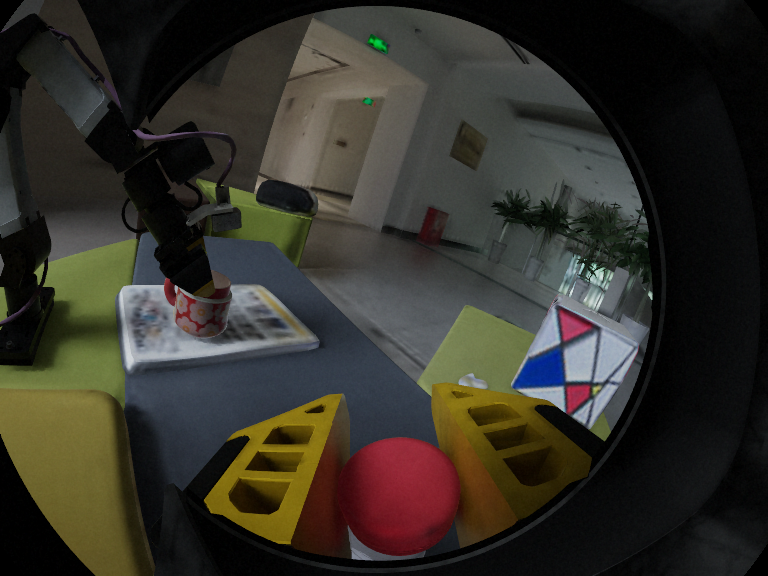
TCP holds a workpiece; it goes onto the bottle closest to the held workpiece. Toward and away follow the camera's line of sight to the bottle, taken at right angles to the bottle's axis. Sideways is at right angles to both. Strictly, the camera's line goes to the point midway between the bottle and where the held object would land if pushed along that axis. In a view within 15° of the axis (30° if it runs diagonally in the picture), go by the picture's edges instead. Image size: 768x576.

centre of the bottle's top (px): [392, 518]
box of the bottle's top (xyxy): [346, 482, 436, 558]
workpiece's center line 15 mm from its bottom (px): [398, 484]
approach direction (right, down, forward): [-0.30, 0.90, 0.30]
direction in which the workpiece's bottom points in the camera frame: [0.07, 0.89, 0.44]
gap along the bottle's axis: 7 mm
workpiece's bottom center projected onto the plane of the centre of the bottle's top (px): [392, 518]
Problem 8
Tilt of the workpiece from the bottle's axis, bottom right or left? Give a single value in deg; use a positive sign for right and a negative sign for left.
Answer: 14
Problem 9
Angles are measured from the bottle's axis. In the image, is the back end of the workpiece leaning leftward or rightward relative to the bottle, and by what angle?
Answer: Leftward, 14°
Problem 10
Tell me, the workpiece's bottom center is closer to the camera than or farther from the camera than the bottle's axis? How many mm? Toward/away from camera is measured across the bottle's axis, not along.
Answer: 0 mm
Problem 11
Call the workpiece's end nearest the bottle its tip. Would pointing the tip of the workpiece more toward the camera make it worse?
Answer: No
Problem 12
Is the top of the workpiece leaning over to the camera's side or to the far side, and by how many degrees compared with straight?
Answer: To the camera's side, 18 degrees.
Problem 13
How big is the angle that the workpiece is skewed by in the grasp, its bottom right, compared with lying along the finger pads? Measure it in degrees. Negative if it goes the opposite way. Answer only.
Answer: 0
